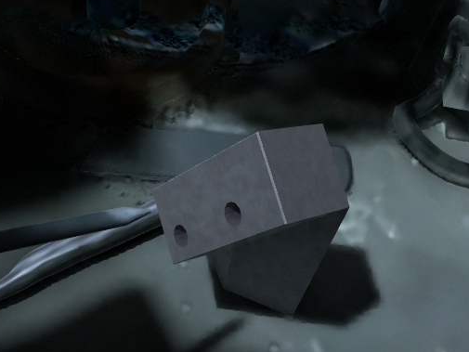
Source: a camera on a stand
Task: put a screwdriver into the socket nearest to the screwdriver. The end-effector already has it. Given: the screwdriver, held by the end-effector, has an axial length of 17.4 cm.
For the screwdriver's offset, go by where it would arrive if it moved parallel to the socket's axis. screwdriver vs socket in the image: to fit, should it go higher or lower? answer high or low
low
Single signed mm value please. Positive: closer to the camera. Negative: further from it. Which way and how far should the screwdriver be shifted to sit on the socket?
1.7
